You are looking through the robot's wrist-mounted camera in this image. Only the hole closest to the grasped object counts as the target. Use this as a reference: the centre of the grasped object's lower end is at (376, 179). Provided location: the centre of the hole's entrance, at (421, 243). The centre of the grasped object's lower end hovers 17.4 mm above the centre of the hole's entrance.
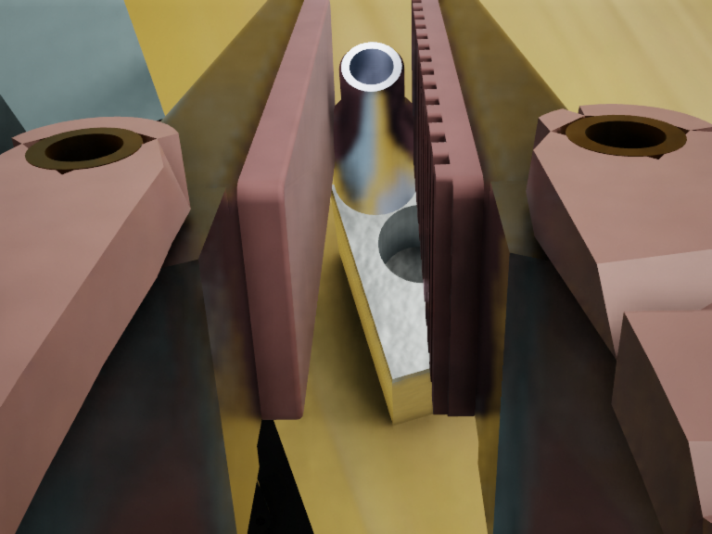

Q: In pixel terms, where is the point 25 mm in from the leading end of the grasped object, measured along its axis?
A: (371, 66)
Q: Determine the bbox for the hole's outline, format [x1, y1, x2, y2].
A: [378, 204, 465, 282]
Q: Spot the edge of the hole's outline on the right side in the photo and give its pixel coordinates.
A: (466, 242)
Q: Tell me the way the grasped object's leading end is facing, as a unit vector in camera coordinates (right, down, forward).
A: [0.04, 0.41, 0.91]
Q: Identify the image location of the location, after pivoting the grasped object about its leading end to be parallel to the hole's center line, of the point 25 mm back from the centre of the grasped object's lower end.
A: (370, 64)
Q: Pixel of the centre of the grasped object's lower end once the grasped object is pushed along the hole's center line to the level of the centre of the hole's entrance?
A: (379, 236)
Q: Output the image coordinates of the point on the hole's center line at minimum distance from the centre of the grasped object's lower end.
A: (424, 186)
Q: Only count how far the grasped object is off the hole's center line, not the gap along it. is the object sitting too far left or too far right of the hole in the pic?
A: too far left
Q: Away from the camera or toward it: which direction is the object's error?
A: Away from the camera.
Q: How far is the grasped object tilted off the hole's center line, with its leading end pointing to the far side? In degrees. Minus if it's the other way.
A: 1
